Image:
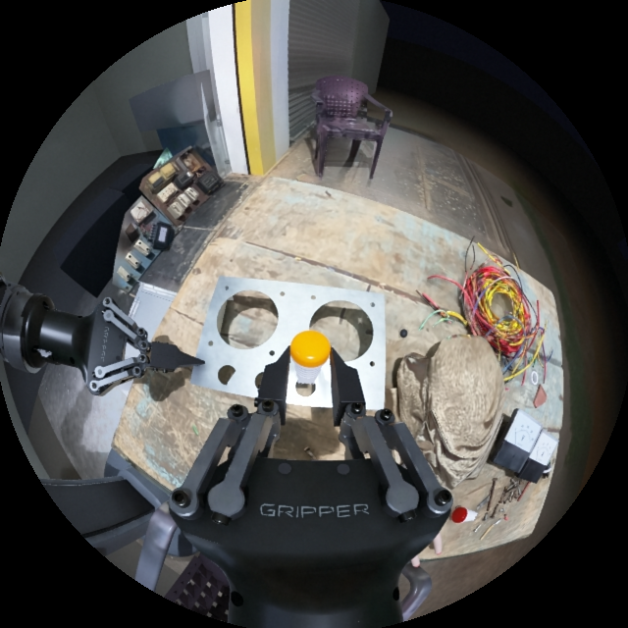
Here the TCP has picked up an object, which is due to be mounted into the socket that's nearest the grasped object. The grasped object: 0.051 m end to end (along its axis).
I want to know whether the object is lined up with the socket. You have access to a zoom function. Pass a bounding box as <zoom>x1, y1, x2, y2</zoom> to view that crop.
<zoom>250, 320, 350, 420</zoom>
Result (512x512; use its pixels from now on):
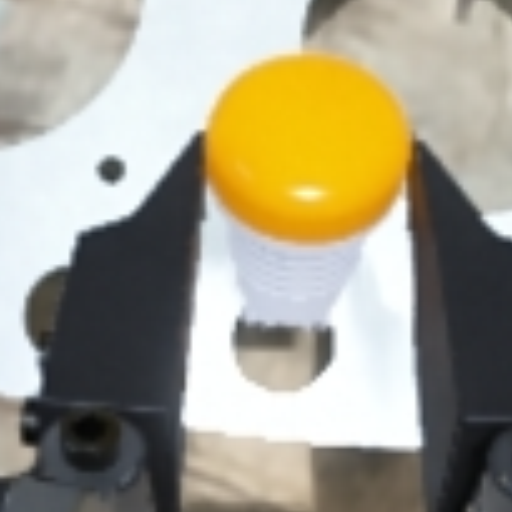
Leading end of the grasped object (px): [287, 301]
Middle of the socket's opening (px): [282, 343]
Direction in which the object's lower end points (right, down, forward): [-0.09, 0.71, 0.70]
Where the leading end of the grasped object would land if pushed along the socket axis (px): [283, 323]
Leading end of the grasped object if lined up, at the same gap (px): [286, 325]
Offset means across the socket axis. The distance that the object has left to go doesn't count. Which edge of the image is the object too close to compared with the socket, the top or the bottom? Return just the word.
top
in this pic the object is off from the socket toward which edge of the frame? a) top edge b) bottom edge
a
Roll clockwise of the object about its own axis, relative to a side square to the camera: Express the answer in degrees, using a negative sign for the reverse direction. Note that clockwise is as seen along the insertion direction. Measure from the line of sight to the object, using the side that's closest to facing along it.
-5
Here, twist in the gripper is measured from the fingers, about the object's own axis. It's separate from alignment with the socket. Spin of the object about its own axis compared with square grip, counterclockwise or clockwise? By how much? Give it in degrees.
0°
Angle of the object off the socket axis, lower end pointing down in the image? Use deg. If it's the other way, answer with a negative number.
21
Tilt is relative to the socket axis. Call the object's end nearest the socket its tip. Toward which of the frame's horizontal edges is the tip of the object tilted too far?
Toward the bottom edge
